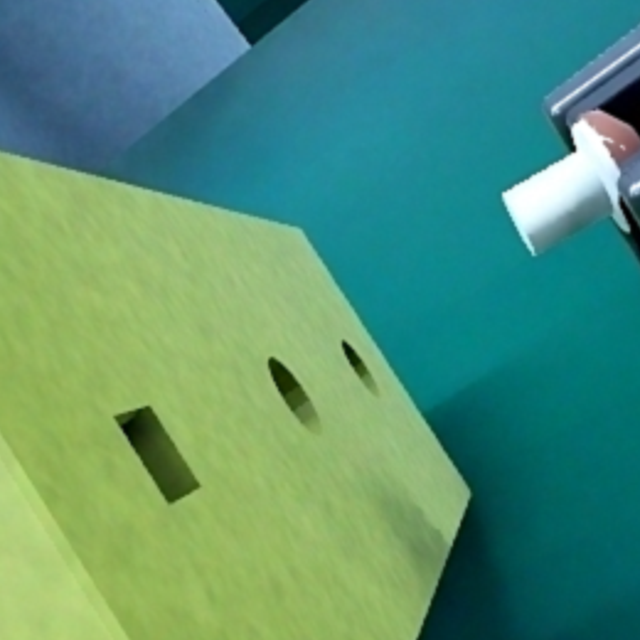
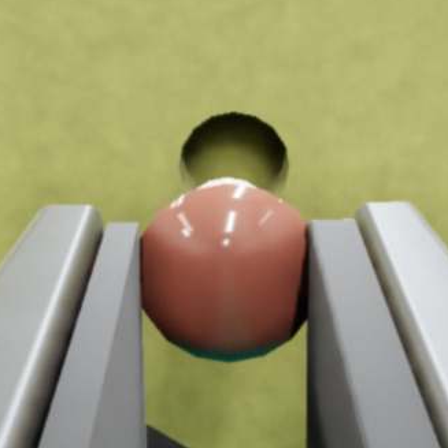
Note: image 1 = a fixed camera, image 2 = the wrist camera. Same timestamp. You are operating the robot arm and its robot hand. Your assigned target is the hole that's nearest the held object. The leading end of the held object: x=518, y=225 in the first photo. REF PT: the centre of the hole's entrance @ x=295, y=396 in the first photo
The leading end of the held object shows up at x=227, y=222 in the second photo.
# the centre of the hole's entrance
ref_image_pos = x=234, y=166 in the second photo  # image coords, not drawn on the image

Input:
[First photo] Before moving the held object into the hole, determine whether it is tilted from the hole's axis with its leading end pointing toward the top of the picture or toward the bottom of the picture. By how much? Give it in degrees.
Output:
5 deg up
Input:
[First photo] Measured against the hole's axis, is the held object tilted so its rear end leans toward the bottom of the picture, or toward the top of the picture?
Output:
Down
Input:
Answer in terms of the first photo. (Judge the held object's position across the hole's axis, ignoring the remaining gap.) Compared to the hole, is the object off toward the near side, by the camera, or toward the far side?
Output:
Toward the near side, 2 mm.
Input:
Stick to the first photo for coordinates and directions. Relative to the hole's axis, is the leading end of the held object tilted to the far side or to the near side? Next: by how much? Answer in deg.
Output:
3 deg to the near side
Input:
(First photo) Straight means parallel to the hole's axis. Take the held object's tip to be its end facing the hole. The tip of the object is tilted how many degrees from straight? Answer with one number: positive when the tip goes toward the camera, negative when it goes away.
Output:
+3°
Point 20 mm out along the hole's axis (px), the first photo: x=458, y=289
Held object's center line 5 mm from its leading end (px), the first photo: x=568, y=197
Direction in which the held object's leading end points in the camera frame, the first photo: [-0.84, 0.45, 0.31]
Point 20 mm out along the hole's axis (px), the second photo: x=235, y=227
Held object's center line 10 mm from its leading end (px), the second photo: x=228, y=279
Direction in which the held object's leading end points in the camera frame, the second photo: [-0.04, -0.45, 0.89]
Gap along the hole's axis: 28 mm
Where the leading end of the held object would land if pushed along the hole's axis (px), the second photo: x=227, y=137
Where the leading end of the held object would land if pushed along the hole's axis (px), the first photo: x=281, y=382
